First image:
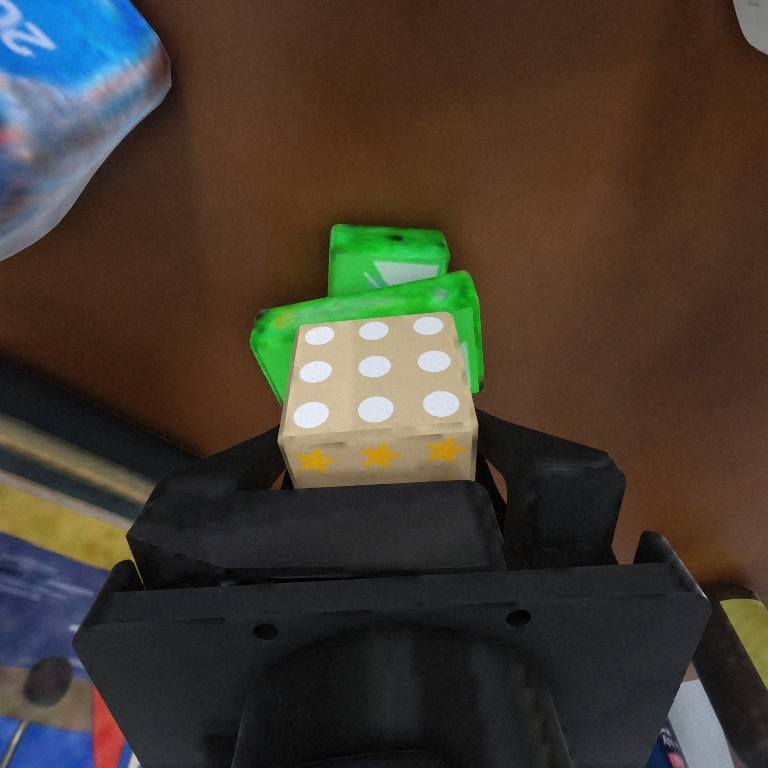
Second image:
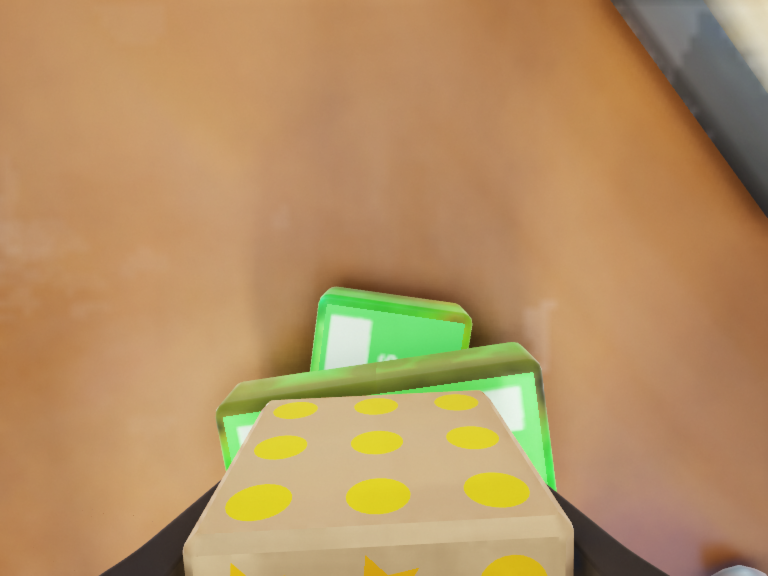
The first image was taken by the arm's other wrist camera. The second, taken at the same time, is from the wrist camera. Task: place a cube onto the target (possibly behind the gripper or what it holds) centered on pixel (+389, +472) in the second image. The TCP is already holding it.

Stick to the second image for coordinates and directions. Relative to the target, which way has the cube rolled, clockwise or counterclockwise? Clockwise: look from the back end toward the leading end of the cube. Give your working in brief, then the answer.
Across its leading end, its midline runs from x=273, y=501 to x=486, y=490
Matched to the target, that would run from x=275, y=512 to x=485, y=480
So it's rolled about 6° clockwise
So: Clockwise

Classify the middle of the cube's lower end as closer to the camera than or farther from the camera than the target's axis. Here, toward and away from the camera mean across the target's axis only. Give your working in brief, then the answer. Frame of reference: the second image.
The second image: leading end at x=380, y=496, target at x=389, y=472
The first image: leading end at x=380, y=373, target at x=374, y=372
Let g be the gap along the axis, d the offset away from the second image's camera, and s the offset to the right in the second image
s ≈ -2.4 mm
In the second image it looks 5.4 mm out along the axis: 0.47 g + 0.88 d + 0.02 s = 5.4
In the first image it looks 0.5 mm out along the axis: 0.67 g - 0.75 d + 0.03 s = 0.5
Solving: g = 4.9 mm, d = 3.6 mm
So: Farther

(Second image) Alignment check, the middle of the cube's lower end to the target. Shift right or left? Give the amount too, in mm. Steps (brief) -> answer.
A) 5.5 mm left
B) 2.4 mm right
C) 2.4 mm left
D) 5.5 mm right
Leading end at x=380, y=496, target at x=389, y=472
Gap along the axis ≈ 4.9 mm
Pushed straight on, it lands at x=380, y=485
Its miss has a component of 9.4 px left
Scale that way ≈ 3.9 px/mm
Offset = 9.4 / 3.9 = 2.4 mm
So: B
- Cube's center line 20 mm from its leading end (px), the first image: x=382, y=411
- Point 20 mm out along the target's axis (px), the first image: x=376, y=409
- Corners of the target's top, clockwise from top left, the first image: x=250, y=345, x=477, y=302, x=484, y=395, x=291, y=428
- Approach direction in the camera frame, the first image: [-0.05, -0.68, 0.73]
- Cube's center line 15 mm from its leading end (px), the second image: x=381, y=534
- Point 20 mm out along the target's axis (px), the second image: x=391, y=519
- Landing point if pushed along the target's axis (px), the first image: x=380, y=365

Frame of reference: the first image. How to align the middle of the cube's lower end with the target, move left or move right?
Left

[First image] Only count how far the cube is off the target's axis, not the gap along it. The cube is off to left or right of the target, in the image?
Right
